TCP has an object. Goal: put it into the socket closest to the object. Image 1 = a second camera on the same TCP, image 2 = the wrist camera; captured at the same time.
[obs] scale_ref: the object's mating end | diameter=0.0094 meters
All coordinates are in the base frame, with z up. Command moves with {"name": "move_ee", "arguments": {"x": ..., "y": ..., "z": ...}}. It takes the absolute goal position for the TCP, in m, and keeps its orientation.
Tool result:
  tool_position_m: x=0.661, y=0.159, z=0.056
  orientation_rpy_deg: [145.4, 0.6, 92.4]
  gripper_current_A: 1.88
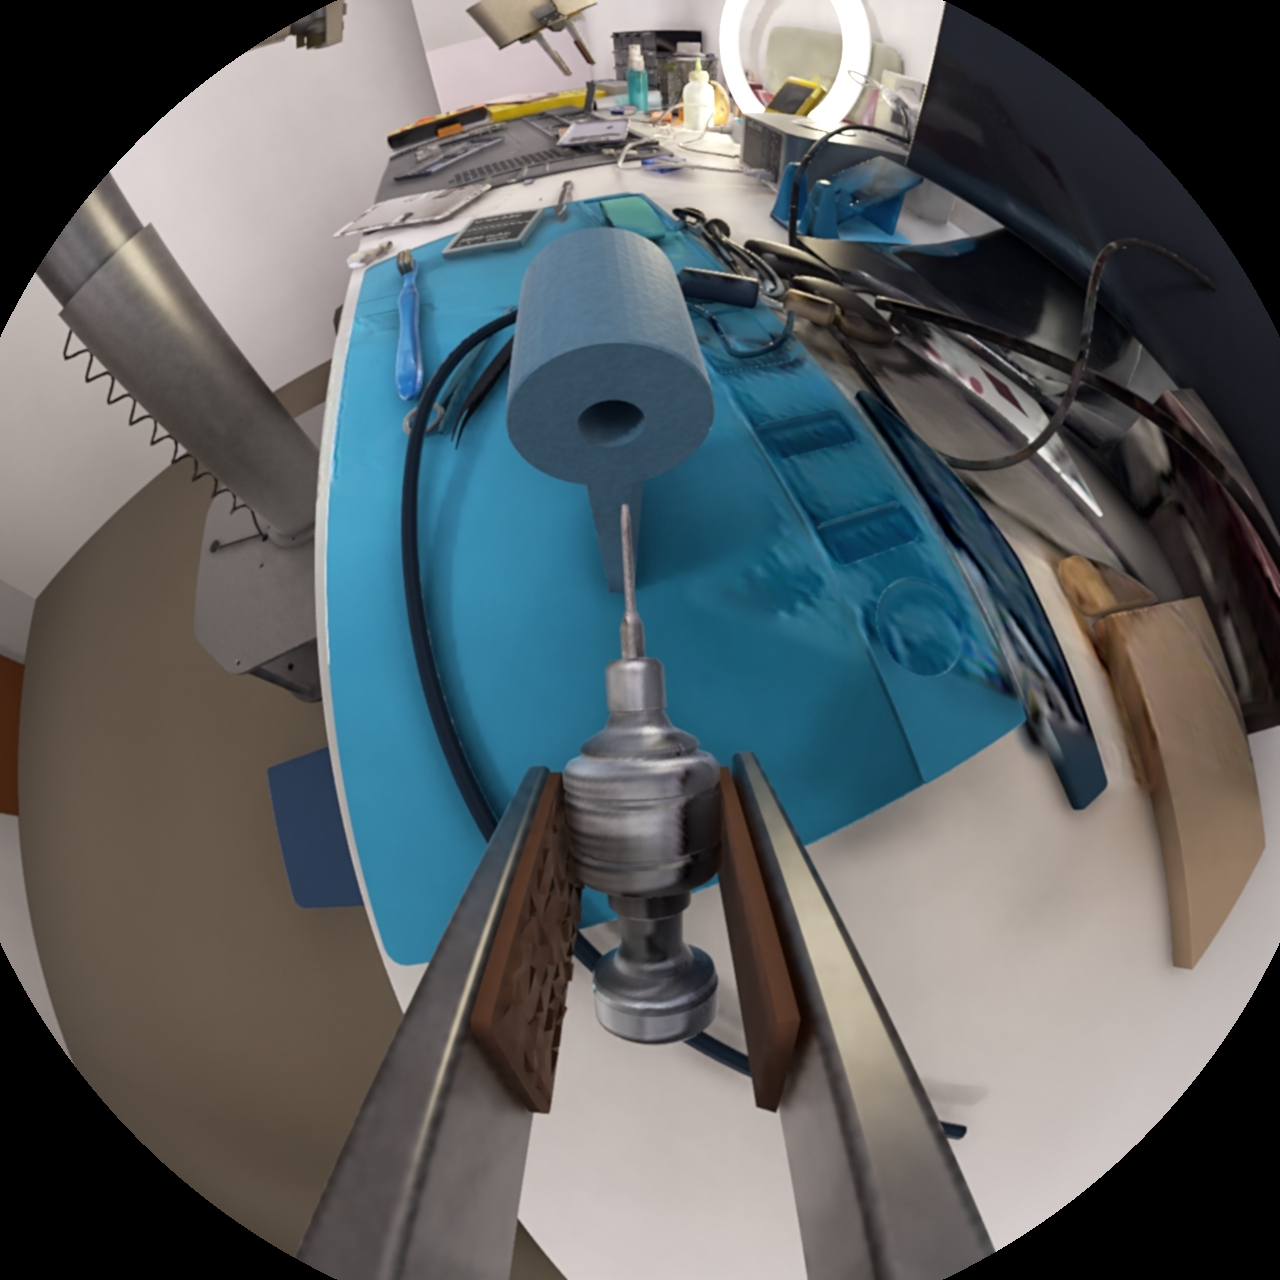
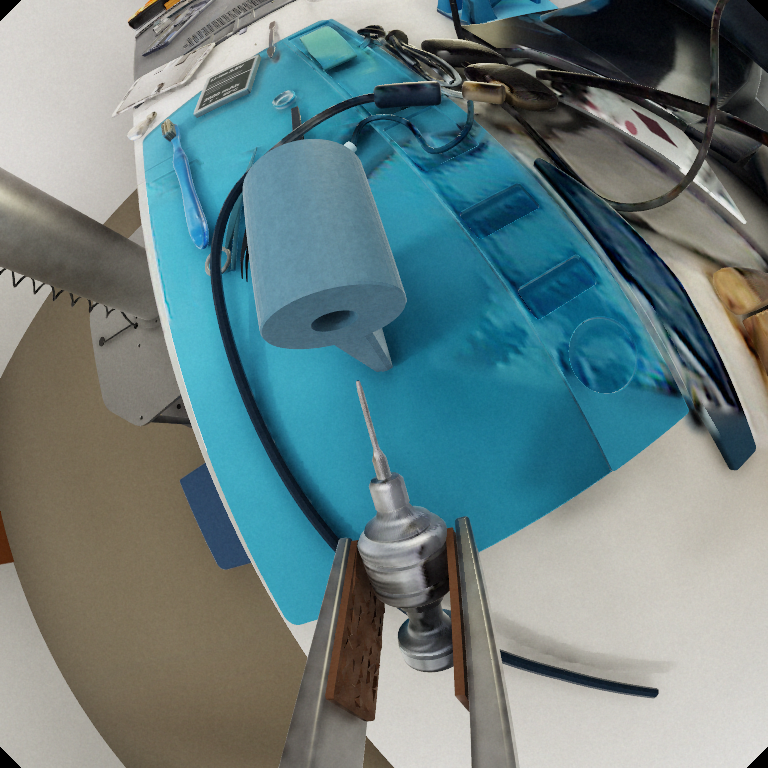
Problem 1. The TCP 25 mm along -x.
{"name": "move_ee", "arguments": {"x": 0.636, "y": 0.159, "z": 0.056}}
